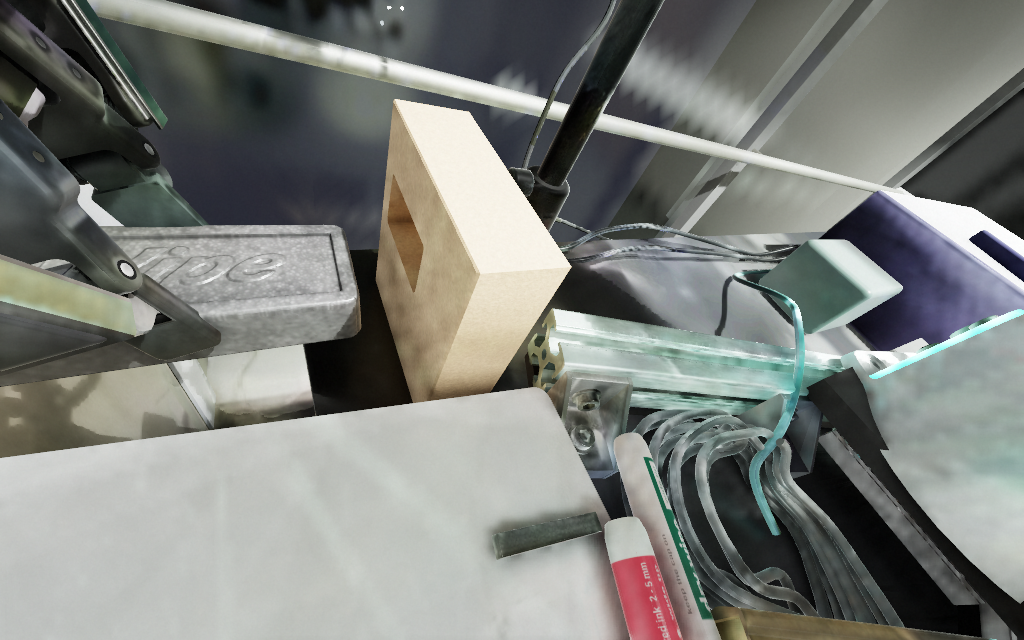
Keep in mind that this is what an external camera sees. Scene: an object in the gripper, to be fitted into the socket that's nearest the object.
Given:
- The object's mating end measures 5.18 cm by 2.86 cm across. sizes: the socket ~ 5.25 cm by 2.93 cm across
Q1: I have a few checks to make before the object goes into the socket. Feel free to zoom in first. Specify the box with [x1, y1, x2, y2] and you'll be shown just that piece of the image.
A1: [140, 150, 490, 500]
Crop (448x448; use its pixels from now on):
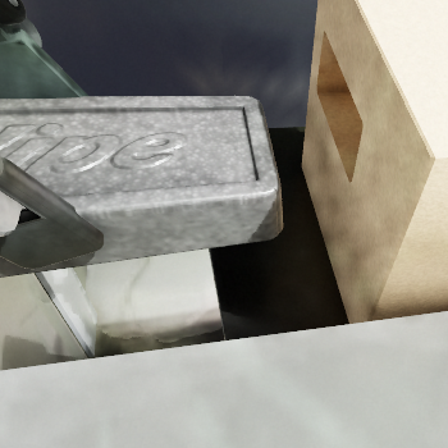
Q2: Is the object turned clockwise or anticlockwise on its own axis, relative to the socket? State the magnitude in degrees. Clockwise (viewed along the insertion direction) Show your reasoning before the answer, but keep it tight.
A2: Across its leading end, its midline runs from [265, 124] to [285, 212]
Matched to the socket, that would run from [265, 124] to [285, 212]
So it's rolled about 0°
Answer: 0°
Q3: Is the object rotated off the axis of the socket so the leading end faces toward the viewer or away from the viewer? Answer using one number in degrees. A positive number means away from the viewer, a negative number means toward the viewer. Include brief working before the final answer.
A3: If it were straight, the object would be seen about 82° from end-on
It's seen about 84° from end-on
Its back end leans 84 - 82 = 2° away from the viewer, so its leading end points toward the viewer
Answer: -2
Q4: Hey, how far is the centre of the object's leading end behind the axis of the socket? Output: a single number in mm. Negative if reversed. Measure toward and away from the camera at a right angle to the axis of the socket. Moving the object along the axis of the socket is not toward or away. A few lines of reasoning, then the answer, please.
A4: Leading end at [274, 166], socket at [336, 105]
Gap along the axis ≈ 20.7 mm
Pushed straight in, it lands at [329, 162]
Its miss has a component of 13.2 px away from the viewer
Scale that way ≈ 0.68 px/mm
Offset = 13.2 / 0.68 = 19.4 mm
Answer: 19.4
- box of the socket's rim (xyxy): [316, 27, 364, 186]
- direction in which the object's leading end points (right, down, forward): [0.87, -0.13, 0.47]
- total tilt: 2°
